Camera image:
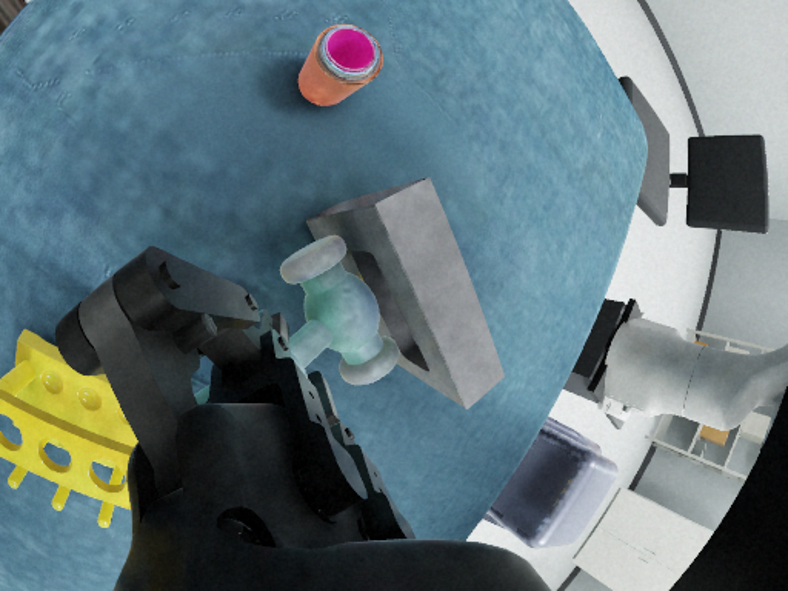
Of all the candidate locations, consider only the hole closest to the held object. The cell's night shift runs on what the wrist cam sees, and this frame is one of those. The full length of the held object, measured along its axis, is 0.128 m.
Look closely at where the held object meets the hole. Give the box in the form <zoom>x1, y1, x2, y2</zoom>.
<zoom>240, 130, 560, 450</zoom>
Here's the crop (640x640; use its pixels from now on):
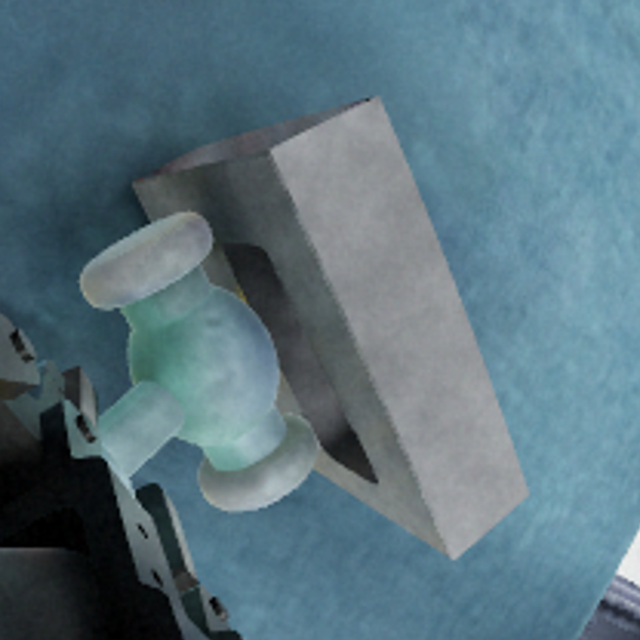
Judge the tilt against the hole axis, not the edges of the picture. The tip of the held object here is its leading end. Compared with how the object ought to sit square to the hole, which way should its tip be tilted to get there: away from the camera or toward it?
Toward it
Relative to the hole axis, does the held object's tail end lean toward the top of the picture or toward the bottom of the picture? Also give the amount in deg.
9 degrees down
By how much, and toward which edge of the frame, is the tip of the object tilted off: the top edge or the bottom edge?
9° toward the top edge
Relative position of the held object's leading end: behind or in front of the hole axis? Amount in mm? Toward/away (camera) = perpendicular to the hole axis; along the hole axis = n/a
Hard to tell from this view: probably between 7 mm in front and 5 mm behind. I'd look again from closer, or from another side.
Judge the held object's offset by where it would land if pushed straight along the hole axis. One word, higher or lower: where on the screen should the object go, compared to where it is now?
lower
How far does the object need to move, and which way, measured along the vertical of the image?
17 mm toward the bottom
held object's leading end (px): (246, 327)
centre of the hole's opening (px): (300, 366)
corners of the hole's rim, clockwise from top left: (216, 241), (267, 245), (385, 492), (324, 454)
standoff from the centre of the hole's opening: 7 mm
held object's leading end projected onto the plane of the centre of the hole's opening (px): (266, 315)
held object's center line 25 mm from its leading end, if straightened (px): (168, 377)
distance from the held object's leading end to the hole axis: 17 mm
